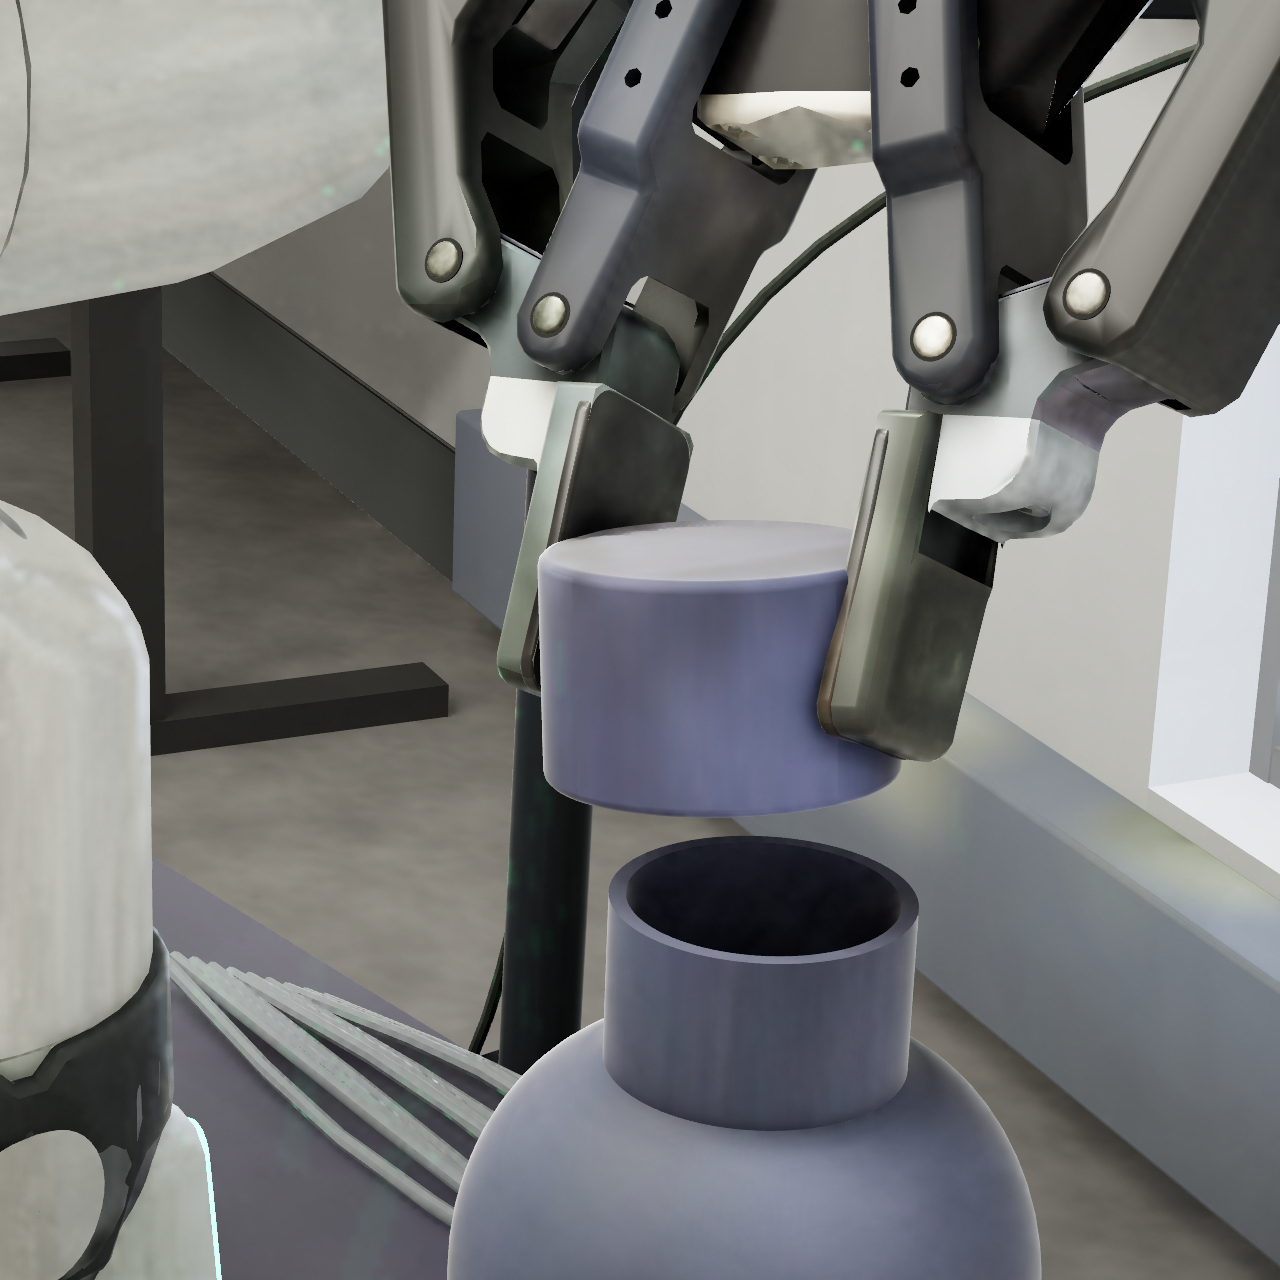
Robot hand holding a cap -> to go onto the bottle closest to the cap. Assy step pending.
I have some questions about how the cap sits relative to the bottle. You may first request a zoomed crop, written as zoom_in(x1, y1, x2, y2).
zoom_in(330, 390, 1010, 1070)
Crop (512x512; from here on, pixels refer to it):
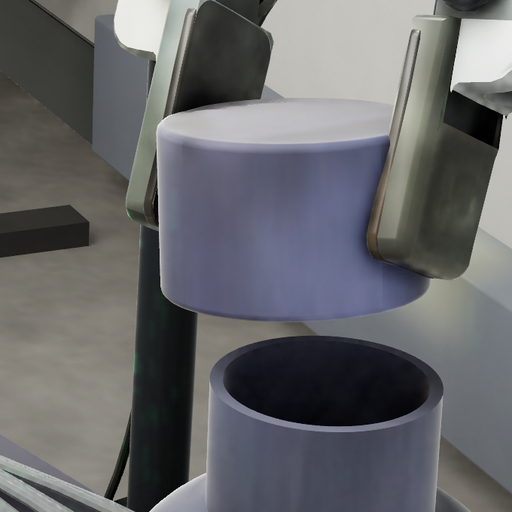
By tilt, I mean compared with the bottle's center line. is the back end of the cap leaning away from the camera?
yes
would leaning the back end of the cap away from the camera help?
no
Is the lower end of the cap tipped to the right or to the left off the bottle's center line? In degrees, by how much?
right, 4 deg
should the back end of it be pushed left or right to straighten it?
right
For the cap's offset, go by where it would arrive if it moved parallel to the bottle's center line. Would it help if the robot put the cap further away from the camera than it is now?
No
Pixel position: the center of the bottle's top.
(326, 381)
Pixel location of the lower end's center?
(295, 289)
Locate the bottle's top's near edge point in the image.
(324, 432)
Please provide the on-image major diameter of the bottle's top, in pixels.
234 px
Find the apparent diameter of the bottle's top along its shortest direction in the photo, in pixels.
95 px
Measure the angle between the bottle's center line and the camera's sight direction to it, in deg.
66 deg
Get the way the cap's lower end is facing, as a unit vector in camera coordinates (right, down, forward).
[0.02, 0.98, 0.20]
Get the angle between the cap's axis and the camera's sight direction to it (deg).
76 deg
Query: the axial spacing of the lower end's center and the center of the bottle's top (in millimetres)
12 mm
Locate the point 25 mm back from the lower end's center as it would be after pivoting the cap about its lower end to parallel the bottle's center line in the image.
(302, 139)
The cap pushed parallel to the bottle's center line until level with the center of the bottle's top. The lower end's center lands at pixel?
(292, 357)
